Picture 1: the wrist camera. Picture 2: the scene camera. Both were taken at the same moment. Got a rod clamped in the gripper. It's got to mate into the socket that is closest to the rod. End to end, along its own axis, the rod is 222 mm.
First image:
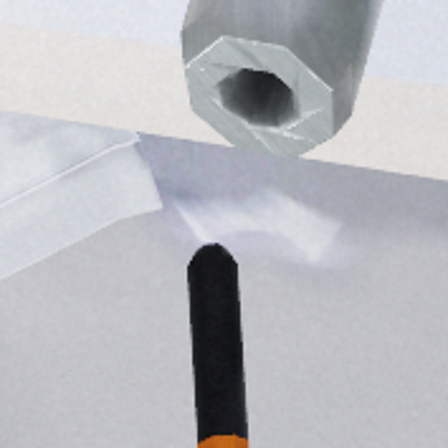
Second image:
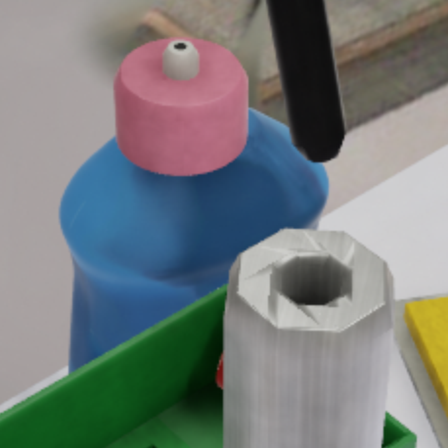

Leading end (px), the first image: (211,251)
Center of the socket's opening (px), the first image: (259,102)
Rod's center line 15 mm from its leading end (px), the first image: (217,357)
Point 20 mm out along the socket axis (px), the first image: (221,239)
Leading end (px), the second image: (323,157)
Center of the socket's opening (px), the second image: (311,277)
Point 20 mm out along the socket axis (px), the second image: (318,165)
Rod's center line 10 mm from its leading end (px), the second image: (310,86)
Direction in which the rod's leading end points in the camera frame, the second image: [0.15, 0.90, 0.41]
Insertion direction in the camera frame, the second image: [-0.05, 0.77, 0.63]
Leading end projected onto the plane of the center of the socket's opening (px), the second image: (315,280)
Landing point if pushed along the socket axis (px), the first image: (253,100)

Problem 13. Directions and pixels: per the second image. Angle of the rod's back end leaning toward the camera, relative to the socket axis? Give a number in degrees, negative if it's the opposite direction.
-15

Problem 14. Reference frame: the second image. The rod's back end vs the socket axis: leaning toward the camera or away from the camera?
Away

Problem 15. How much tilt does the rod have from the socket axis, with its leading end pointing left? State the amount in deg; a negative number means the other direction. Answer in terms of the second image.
-12

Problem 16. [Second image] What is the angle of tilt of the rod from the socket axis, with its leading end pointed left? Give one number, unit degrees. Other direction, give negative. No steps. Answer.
-12

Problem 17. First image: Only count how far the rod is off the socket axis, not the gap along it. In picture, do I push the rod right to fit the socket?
Yes

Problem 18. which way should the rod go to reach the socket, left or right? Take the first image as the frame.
right

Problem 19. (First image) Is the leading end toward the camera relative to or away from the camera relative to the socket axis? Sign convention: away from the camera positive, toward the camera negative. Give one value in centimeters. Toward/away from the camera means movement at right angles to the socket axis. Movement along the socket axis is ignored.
0.02

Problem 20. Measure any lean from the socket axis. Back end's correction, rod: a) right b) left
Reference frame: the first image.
b
